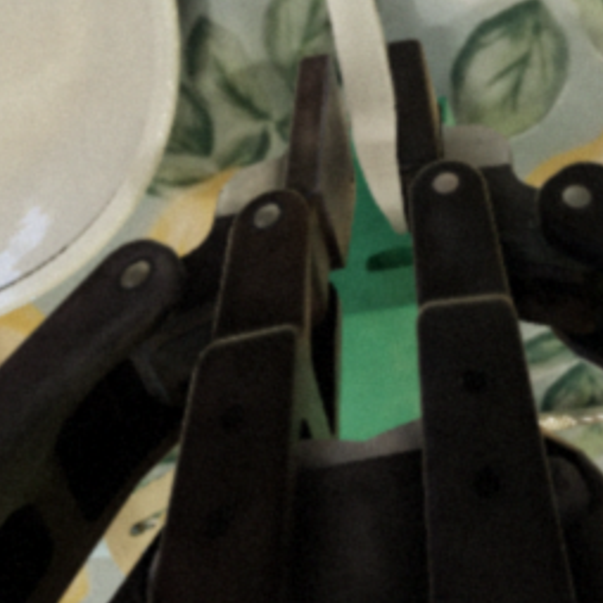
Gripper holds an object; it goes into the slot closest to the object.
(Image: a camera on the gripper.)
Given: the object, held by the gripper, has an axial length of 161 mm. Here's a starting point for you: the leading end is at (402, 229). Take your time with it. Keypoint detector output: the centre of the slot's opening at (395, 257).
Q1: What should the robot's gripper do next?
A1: Tilt the object's back end 7° left, pivoting on its leading end. Move the object 4.0 mm left and 4.9 mm towards the camera. Then guide it straight in.

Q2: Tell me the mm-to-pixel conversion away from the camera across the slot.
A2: 3.4

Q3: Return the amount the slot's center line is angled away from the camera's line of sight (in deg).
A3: 44°

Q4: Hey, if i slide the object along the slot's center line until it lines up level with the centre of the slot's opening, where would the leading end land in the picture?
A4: (405, 234)
